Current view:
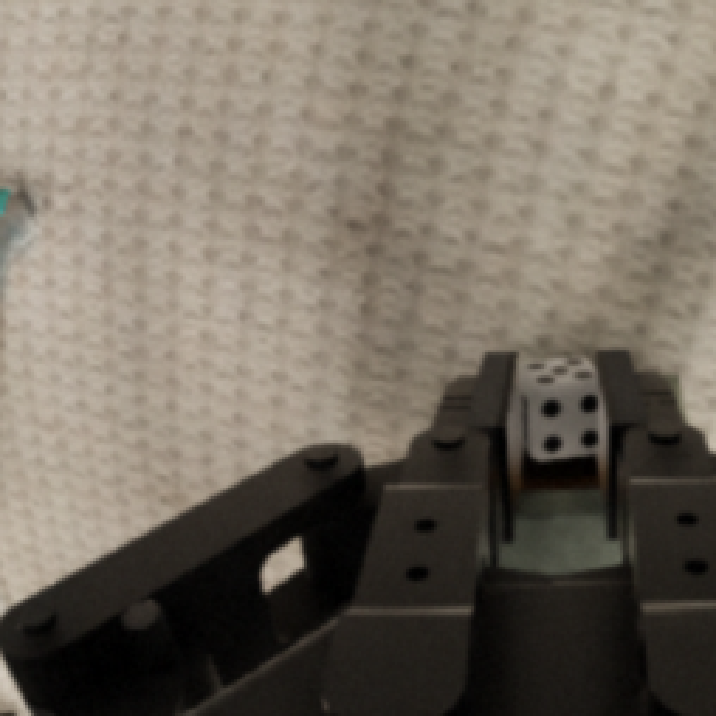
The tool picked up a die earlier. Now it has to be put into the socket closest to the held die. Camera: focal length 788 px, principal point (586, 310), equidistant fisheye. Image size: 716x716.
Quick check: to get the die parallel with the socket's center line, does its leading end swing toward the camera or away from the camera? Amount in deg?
Away, 0.1°
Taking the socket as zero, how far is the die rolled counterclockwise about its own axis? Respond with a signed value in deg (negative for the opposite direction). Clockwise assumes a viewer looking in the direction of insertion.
18.3
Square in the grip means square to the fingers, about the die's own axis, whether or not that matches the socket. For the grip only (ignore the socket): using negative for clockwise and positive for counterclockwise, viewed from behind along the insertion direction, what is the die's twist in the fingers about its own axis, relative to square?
13.8°
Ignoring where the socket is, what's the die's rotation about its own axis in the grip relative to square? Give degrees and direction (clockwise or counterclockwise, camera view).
13.8° counterclockwise
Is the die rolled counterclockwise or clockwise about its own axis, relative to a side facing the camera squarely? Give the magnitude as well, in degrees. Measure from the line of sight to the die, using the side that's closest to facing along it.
Counterclockwise, 13.6°
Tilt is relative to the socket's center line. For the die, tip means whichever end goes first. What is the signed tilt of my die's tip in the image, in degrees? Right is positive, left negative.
-3.9°
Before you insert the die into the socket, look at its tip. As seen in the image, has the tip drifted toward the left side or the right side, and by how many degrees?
The left side, 3.9 degrees
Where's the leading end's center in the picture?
(561, 443)
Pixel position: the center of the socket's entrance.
(561, 462)
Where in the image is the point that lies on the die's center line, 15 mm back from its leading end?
(559, 374)
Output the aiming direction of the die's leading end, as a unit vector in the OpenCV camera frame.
[0.01, 0.95, 0.30]
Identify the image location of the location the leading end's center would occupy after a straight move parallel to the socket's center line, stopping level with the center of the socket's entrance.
(563, 461)
